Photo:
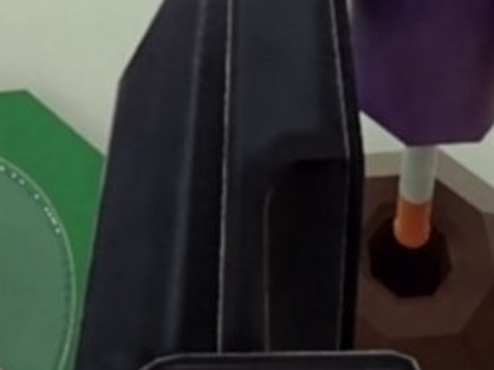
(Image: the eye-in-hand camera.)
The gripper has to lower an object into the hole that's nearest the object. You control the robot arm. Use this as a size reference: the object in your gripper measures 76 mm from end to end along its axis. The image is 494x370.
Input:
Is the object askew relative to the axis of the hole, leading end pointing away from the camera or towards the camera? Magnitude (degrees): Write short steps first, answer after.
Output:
If it were straight, the object would be seen about 28° from end-on
It's seen about 27° from end-on
Its back end leans 28 - 27 = 1° towards the camera, so its leading end points away from the camera
Answer: away, 1 degree
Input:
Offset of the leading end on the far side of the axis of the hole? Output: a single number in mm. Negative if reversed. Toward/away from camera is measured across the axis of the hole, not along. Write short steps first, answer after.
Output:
Leading end at (410, 236), hole at (409, 250)
Gap along the axis ≈ 7.1 mm
Pushed straight in, it lands at (407, 263)
Its miss has a component of 14.1 px towards the camera
Scale that way ≈ 7.33 px/mm
Offset = 14.1 / 7.33 = 1.9 mm
Answer: -1.9
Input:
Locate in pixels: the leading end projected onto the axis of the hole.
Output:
(412, 222)
